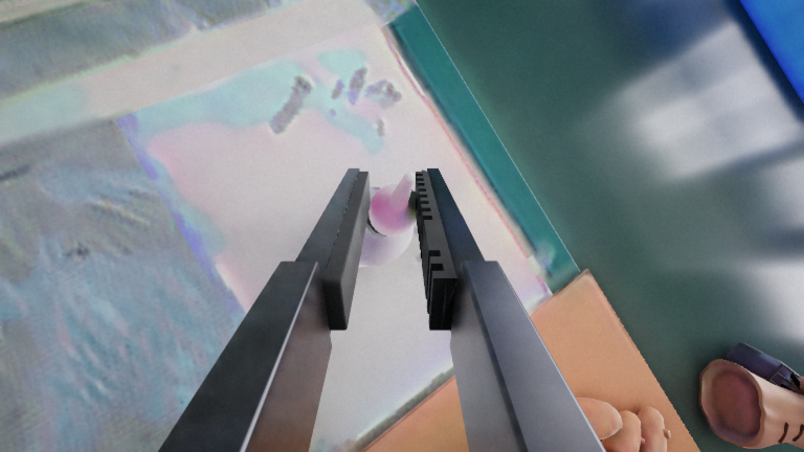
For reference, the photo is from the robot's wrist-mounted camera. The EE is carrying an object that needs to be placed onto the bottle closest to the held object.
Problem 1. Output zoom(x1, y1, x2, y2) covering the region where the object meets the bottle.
zoom(340, 140, 460, 260)
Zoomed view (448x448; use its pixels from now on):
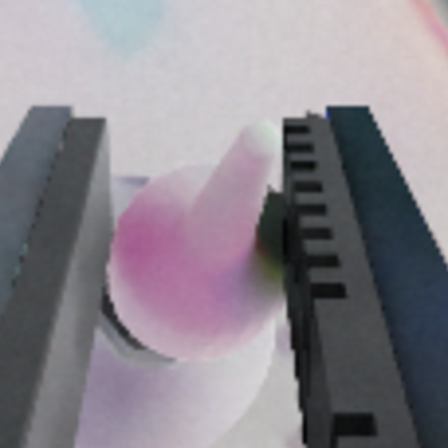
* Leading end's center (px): (193, 277)
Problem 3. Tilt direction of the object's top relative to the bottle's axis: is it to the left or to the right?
Left
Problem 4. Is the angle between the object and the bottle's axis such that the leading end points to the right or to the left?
Right
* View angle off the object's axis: 16.5°
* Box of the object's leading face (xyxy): [106, 193, 280, 364]
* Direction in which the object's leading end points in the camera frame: [-0.14, 0.22, 0.96]
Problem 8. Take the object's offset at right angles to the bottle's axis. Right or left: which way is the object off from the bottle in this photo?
It's off to the right.
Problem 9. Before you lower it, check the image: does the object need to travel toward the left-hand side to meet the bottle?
Yes
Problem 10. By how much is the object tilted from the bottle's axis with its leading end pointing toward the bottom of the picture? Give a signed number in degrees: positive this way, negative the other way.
3.3
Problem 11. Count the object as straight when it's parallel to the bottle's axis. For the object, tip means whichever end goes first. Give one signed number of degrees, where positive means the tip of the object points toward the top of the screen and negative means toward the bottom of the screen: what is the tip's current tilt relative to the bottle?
-3.3
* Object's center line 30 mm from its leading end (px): (242, 162)
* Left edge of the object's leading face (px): (104, 275)
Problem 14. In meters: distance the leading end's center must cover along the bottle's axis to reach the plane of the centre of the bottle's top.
Can't tell exactly from nearly end-on: probably 0.0000 to 0.0070 m. A side view would help.
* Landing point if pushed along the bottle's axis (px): (191, 280)
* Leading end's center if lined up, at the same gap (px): (165, 287)
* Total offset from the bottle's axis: 0.0029 m
